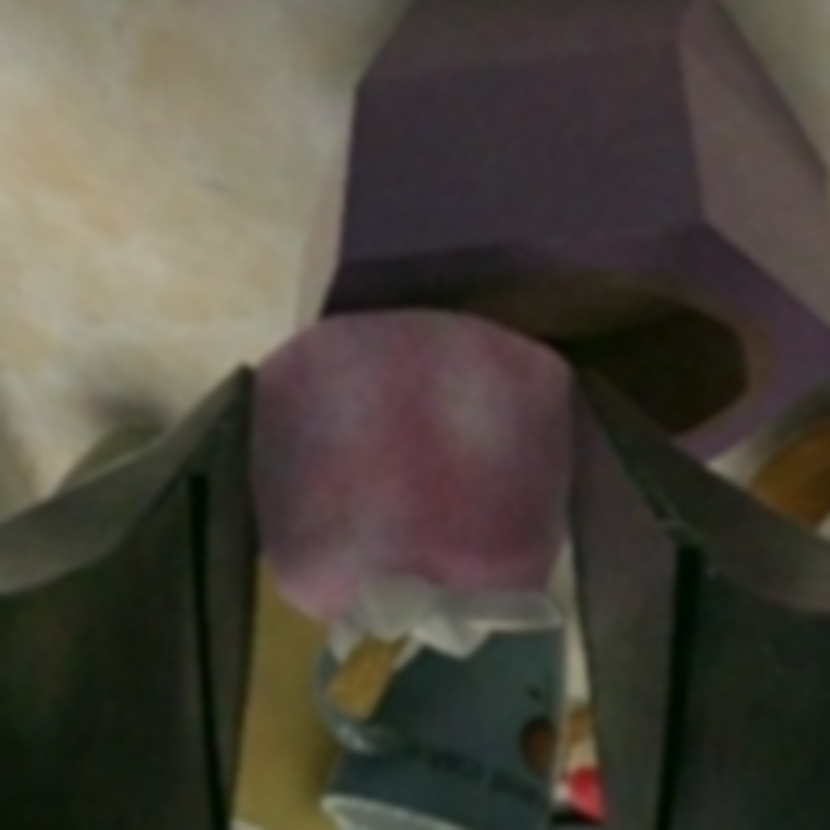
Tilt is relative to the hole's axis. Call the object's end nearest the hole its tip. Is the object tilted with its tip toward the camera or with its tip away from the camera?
It's tilted 6° with its tip away from the camera.
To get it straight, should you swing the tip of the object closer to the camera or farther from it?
closer
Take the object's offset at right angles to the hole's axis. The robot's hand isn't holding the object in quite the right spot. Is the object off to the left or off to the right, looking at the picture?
It's off to the left.
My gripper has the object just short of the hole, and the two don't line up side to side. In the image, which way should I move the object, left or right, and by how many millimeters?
Right, 23.7 mm
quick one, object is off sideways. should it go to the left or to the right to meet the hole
to the right
